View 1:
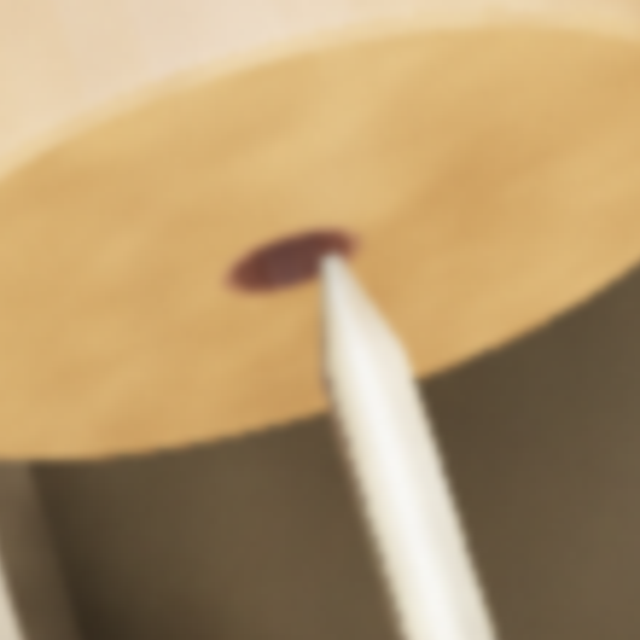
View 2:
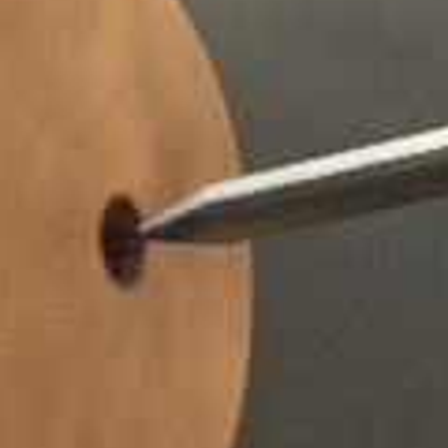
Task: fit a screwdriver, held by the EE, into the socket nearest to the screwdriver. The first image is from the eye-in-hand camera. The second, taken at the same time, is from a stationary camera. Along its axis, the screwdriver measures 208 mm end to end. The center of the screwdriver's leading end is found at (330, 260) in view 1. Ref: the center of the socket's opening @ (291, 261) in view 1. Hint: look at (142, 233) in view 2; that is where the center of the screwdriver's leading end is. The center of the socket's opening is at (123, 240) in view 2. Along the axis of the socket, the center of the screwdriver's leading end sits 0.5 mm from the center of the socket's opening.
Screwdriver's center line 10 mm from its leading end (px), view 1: (385, 441)
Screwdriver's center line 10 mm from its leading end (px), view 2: (273, 202)
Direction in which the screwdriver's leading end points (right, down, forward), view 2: [-0.91, 0.26, 0.31]
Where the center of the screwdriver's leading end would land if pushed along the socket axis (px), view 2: (135, 234)
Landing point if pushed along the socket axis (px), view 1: (327, 250)
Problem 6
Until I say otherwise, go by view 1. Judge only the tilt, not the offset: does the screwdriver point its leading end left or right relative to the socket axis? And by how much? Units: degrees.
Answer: Right, 1°
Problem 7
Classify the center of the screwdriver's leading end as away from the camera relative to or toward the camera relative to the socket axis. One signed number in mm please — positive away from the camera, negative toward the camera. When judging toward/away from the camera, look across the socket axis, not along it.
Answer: 0
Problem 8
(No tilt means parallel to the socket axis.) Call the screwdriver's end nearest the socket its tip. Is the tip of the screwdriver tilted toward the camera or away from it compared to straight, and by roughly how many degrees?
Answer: Away from the camera, 6°
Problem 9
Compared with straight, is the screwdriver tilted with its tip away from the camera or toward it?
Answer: It's tilted with its tip away from the camera.
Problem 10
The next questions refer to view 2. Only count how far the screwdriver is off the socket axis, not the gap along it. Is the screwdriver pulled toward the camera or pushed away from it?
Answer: pushed
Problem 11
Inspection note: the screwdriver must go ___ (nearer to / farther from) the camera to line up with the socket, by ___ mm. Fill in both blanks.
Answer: Nearer to, 2 mm
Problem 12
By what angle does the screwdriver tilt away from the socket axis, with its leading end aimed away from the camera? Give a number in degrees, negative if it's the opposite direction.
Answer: 2
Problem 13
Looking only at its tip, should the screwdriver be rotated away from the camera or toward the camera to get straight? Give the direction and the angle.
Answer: Toward the camera, 2°
